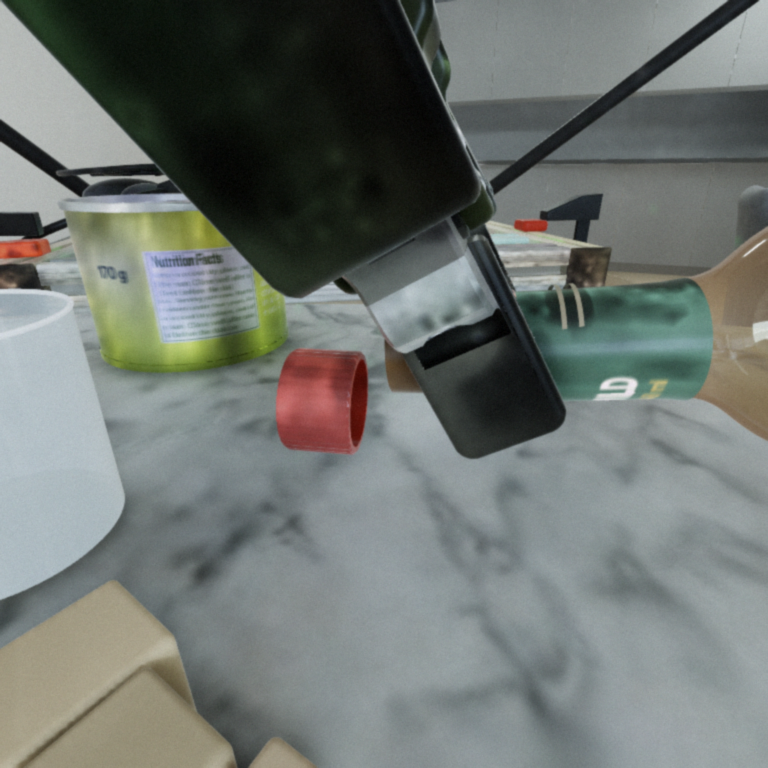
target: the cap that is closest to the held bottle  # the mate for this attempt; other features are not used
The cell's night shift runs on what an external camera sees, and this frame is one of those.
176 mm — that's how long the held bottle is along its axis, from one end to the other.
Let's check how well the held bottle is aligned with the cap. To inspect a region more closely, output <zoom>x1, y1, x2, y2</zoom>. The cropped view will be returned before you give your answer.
<zoom>340, 130, 730, 520</zoom>
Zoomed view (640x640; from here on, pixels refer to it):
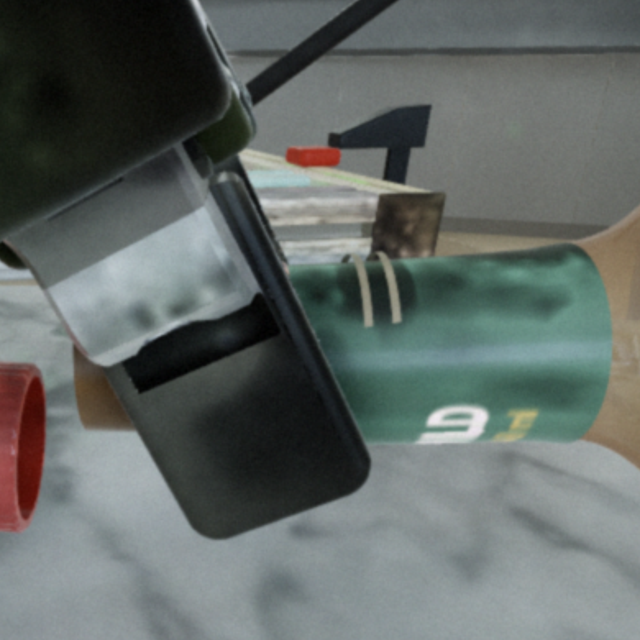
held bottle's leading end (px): (84, 361)
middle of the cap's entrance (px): (31, 448)
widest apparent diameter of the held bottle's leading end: 141 px
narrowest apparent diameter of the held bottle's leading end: 23 px
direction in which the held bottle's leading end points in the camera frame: [-0.98, 0.03, 0.18]
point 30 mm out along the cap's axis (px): (250, 462)
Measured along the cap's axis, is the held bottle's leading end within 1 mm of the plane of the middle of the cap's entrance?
no
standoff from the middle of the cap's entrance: 7 mm
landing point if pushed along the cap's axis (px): (33, 359)
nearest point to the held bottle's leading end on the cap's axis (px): (81, 451)
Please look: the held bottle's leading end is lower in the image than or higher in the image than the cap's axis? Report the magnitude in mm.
12 mm higher
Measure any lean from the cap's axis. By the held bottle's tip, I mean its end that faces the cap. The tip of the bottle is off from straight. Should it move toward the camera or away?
toward
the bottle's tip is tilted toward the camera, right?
no
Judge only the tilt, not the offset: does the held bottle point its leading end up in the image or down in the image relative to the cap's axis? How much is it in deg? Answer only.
5° down
